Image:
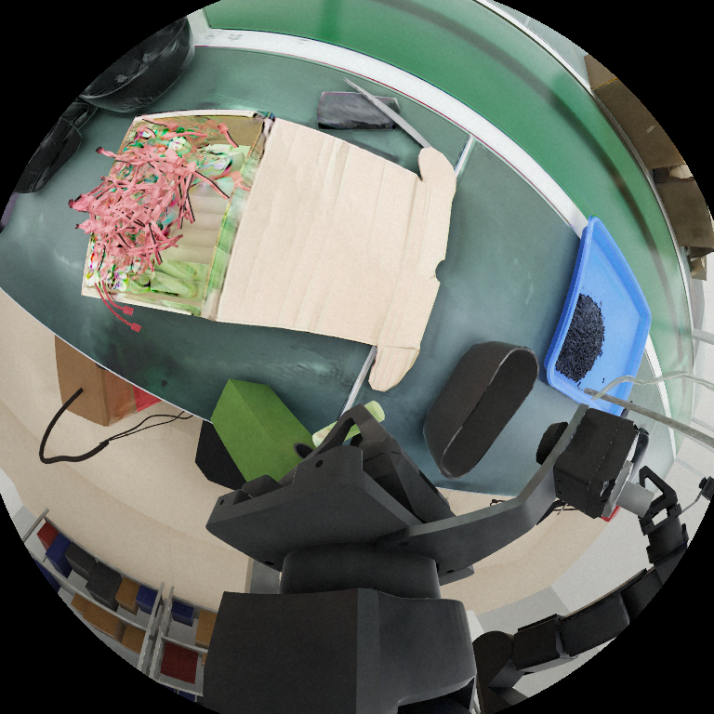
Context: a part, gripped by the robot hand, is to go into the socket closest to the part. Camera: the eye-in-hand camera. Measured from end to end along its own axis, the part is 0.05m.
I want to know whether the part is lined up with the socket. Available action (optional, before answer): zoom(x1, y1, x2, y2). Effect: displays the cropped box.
zoom(260, 390, 360, 490)
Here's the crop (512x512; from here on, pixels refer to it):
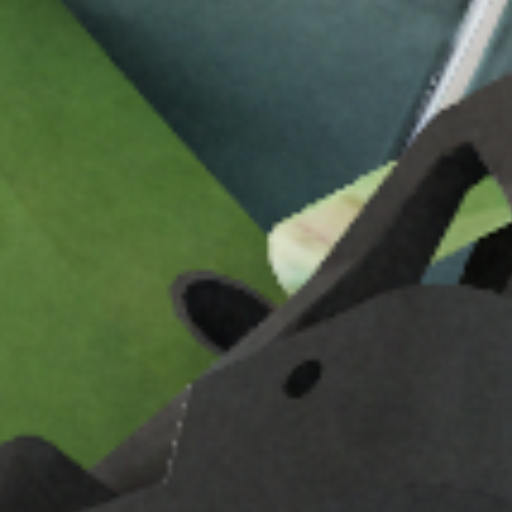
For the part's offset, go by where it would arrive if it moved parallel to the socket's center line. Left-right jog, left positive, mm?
2.6 mm
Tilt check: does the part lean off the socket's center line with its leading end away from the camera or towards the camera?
away
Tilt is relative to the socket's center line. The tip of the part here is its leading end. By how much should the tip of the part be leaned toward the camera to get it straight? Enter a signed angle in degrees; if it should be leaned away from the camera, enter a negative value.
6°
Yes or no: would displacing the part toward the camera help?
Yes
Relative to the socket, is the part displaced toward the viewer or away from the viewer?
Away from the viewer
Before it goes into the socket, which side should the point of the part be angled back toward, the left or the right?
It should be angled back toward the right.
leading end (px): (297, 272)
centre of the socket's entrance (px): (238, 322)
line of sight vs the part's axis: 60°
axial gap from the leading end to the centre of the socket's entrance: 9.6 mm
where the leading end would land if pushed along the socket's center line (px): (262, 322)
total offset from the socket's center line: 4.6 mm
